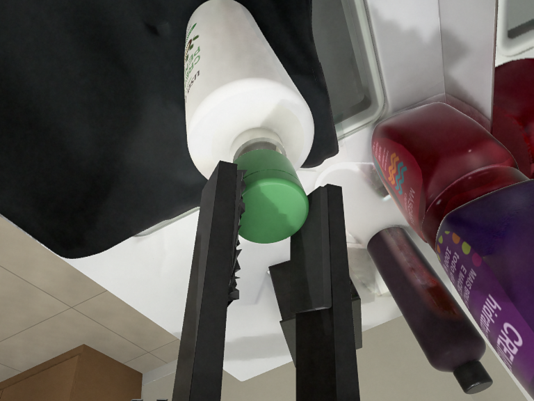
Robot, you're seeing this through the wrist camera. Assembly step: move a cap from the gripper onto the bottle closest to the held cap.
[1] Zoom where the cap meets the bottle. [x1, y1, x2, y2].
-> [190, 60, 350, 220]
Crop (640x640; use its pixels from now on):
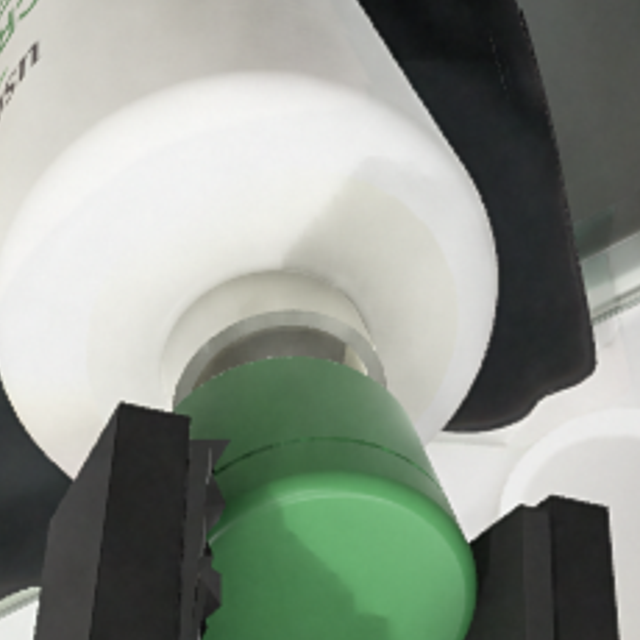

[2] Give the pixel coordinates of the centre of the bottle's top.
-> [280, 405]

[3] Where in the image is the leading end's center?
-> [282, 483]

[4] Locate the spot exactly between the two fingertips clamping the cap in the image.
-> [321, 522]

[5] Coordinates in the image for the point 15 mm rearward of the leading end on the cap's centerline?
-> [304, 559]

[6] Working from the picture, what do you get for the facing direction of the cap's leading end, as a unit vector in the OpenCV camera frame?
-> [-0.17, -0.57, 0.80]

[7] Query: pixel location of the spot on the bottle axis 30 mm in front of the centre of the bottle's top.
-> [333, 563]

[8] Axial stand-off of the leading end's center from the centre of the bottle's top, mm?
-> 14.2 mm

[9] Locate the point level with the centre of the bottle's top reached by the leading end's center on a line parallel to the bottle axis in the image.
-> [260, 413]

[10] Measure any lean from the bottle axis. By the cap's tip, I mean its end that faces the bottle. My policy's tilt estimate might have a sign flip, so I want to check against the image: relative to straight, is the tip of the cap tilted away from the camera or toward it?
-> The tip is tilted away from the camera.

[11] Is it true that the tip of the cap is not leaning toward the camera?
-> Yes

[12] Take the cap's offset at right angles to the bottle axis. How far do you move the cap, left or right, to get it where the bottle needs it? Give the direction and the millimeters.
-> 2.5 mm right

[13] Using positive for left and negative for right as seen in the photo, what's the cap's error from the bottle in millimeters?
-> +2.5 mm

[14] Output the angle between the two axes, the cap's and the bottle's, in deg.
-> 5
